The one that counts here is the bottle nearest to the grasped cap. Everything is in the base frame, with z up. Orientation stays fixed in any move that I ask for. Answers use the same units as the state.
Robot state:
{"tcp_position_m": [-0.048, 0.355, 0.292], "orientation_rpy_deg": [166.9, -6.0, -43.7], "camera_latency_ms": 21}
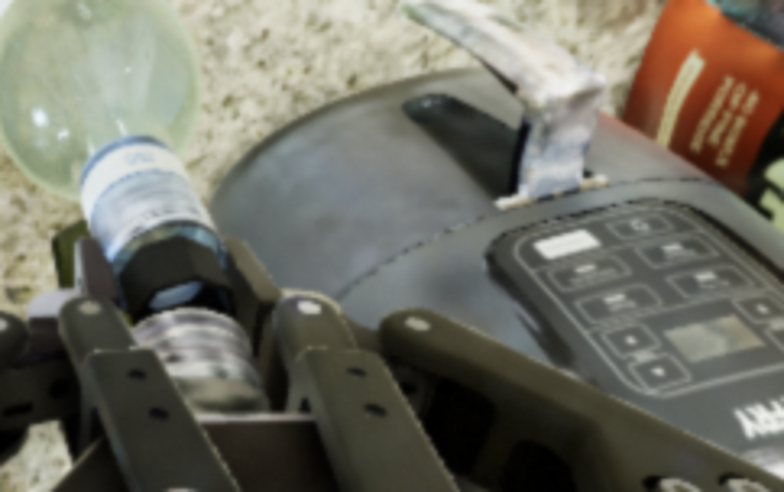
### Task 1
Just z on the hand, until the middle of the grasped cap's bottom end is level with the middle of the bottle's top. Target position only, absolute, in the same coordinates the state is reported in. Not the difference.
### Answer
[-0.048, 0.355, 0.285]
